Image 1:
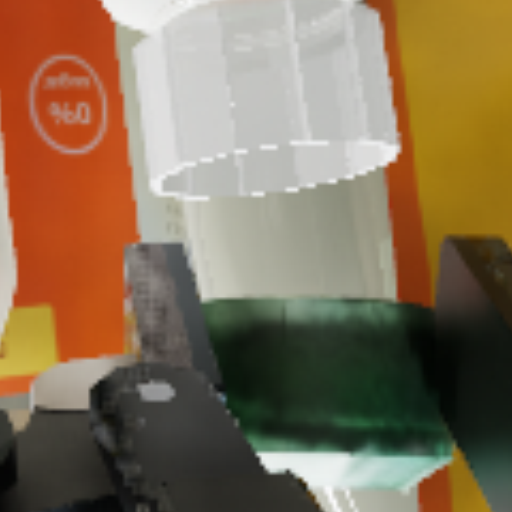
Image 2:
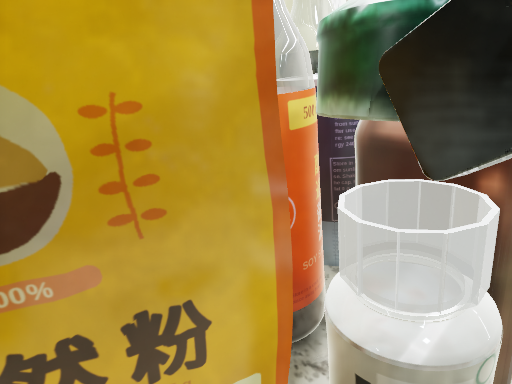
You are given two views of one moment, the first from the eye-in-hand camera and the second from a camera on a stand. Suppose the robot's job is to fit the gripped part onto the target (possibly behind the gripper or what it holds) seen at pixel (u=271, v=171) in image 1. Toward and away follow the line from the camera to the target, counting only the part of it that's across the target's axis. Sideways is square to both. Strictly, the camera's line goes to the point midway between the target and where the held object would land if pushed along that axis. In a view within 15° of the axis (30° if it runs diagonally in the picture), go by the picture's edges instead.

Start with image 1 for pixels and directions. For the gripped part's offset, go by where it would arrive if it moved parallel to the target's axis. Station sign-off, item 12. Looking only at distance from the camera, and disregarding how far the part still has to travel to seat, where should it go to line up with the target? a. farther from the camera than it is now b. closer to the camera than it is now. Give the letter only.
b
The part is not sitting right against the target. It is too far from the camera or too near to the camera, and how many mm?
Too far from the camera, by 1.6 mm.
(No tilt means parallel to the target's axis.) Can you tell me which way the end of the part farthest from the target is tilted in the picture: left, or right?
Left
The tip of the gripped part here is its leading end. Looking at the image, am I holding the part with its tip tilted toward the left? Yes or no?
No
